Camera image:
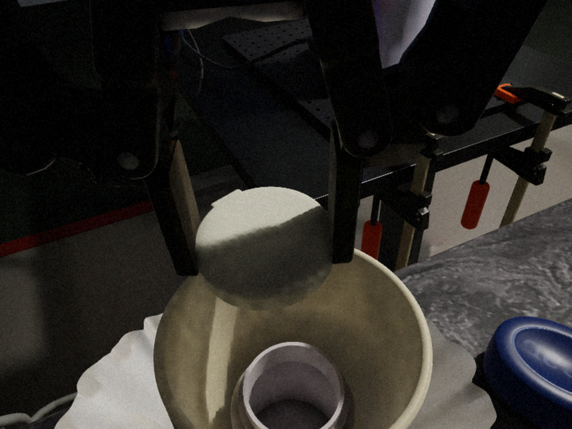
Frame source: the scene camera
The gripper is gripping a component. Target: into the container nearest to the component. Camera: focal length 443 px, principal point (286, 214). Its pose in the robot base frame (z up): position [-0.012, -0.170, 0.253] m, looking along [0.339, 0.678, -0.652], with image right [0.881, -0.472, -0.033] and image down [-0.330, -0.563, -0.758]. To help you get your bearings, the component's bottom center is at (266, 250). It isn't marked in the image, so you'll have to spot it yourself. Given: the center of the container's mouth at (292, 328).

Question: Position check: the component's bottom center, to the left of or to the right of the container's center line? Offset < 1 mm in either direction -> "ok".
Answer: Left
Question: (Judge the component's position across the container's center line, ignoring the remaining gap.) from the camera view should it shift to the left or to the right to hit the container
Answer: to the right
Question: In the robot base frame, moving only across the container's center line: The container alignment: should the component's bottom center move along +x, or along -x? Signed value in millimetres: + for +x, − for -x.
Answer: -1.4
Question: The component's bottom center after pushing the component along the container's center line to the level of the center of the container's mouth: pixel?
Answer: (269, 287)
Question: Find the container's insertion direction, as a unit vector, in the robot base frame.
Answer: [0.00, 0.00, -1.00]
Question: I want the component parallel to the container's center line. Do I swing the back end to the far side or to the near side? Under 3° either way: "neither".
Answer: Far side
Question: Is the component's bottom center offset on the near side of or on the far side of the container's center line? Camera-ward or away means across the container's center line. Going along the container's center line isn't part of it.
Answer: Far side
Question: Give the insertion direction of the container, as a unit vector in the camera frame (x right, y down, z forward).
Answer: [0.03, 0.76, 0.65]
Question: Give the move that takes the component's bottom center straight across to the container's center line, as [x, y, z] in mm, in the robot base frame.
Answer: [-1.4, -18.6, 0.0]
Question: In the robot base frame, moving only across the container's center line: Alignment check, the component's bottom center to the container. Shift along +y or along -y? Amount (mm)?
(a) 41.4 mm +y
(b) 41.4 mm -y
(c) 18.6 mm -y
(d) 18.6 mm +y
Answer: c
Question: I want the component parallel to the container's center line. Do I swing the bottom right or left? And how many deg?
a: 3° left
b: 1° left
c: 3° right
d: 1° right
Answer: a
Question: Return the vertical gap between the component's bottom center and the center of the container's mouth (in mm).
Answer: 17.8 mm
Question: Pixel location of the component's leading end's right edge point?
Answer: (334, 244)
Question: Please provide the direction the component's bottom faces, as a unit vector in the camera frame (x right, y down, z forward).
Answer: [0.07, 0.67, 0.74]
